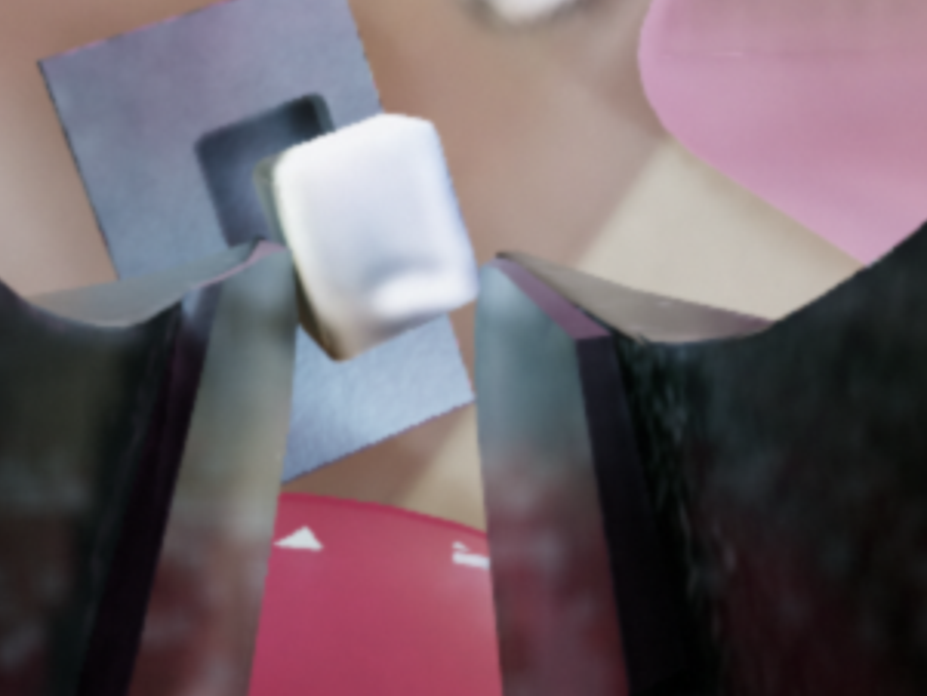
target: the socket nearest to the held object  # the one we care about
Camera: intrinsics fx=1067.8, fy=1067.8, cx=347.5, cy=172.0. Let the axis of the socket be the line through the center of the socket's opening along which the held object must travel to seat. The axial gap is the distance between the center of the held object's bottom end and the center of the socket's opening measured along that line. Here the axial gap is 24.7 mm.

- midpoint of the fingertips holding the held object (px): (382, 238)
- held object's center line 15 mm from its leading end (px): (383, 240)
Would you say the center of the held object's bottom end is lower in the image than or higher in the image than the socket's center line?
lower
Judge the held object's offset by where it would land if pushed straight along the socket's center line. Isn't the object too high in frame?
No
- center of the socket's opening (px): (282, 189)
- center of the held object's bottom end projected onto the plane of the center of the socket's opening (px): (305, 201)
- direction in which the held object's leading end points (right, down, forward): [-0.25, -0.08, 0.97]
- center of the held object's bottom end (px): (349, 222)
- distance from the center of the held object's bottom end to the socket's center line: 3.8 mm
